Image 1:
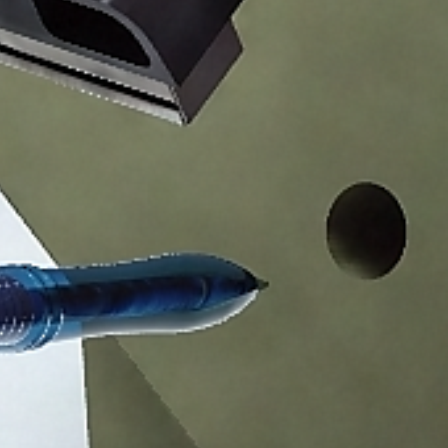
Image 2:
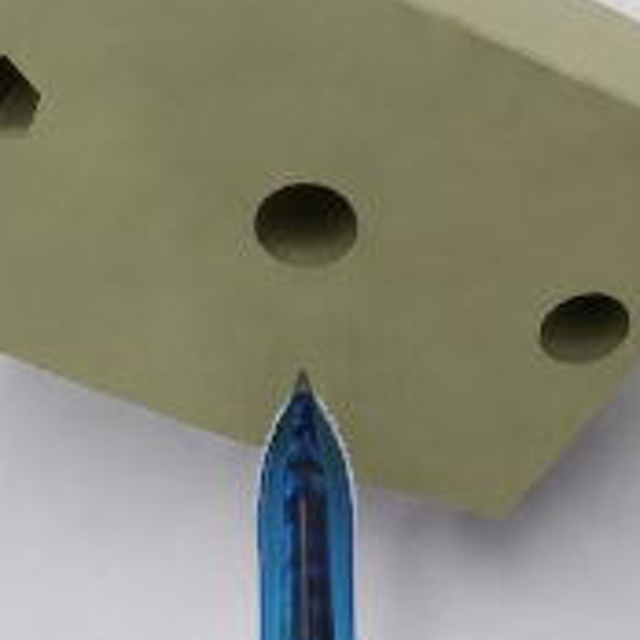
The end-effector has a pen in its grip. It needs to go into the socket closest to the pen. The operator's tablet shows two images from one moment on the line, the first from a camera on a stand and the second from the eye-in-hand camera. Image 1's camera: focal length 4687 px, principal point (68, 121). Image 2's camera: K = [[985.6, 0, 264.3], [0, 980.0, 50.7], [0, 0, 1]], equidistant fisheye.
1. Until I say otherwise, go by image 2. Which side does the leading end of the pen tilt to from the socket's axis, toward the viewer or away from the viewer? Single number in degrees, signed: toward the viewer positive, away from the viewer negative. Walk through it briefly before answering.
If it were straight, the pen would be seen about 43° from end-on
It's seen about 44° from end-on
Its tail end leans 44 - 43 = 1° away from the viewer, so its leading end points toward the viewer
So: 1
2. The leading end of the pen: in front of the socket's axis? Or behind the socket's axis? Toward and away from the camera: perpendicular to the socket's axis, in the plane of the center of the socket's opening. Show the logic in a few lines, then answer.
Image 2: leading end at (302, 370), socket at (306, 226)
Image 1: leading end at (267, 284), socket at (366, 231)
Let g be the gap along the axis, d the offset away from image 2's camera, and s the offset to the right in image 2
s ≈ 0.6 mm
In image 2 it looks 16.3 mm out along the axis: 0.57 g + 0.82 d = 16.3
In image 1 it looks 6.4 mm across the axis (down is positive): 0.9 d + 0.43 s = 6.4
Solving: g = 18.8 mm, d = 6.8 mm
So: Behind
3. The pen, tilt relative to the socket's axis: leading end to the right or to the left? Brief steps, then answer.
Leading end at (302, 370)
30 mm back along its center line: (307, 593)
If it were straight, that would be at (287, 591)
The difference has a component of 19.2 px to the right
At about 11.31 px/mm, that's 19.2 / 11.31 = 1.7 mm
Its tail end leans asin(1.7 / 30) = 3° that way, so its leading end points to the left
So: Left
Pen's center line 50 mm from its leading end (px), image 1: (37, 306)
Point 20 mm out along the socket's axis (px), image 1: (276, 233)
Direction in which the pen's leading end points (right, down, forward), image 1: [0.58, -0.02, 0.81]
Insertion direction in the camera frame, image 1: [0.62, 0.00, 0.78]
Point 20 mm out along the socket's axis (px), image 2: (299, 332)
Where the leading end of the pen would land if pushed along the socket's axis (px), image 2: (308, 270)
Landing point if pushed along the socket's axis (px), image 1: (352, 280)
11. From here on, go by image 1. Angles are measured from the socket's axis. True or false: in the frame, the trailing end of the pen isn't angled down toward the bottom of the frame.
False
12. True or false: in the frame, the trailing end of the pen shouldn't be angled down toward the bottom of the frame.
True
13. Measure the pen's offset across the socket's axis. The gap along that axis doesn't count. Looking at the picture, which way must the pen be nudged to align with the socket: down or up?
Up
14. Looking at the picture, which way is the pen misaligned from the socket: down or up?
Down
